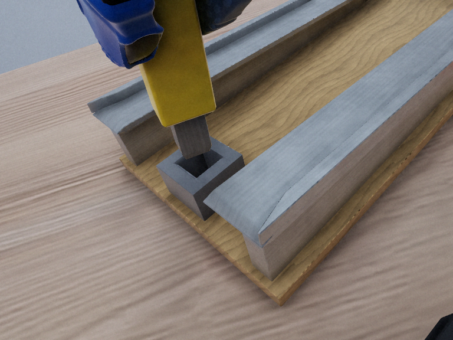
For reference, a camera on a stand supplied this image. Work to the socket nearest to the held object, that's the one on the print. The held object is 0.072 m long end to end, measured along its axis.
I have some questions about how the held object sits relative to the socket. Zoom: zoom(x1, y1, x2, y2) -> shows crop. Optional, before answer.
zoom(90, 30, 280, 220)
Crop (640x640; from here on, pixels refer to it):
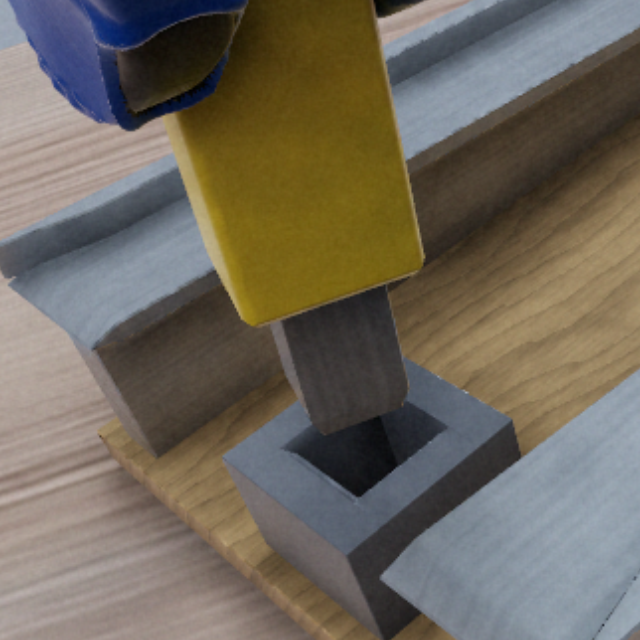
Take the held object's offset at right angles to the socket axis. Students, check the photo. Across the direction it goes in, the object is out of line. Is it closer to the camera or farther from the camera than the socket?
Closer
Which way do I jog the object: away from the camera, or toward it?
away
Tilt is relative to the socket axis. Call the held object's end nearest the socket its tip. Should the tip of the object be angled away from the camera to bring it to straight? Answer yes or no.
yes
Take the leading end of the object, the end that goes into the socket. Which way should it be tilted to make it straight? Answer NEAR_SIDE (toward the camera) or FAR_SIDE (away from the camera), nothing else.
FAR_SIDE
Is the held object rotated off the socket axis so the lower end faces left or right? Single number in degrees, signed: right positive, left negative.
-5
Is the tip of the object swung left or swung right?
It's swung left.
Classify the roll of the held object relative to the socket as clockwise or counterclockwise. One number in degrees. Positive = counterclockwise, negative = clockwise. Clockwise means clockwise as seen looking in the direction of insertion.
-19
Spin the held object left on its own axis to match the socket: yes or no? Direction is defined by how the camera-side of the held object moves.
No
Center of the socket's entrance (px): [363, 437]
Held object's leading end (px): [351, 401]
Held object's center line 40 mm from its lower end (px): [262, 71]
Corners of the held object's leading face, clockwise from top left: [297, 395], [379, 365], [409, 409], [322, 441]
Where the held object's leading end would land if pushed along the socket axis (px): [375, 462]
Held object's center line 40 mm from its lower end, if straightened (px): [233, 93]
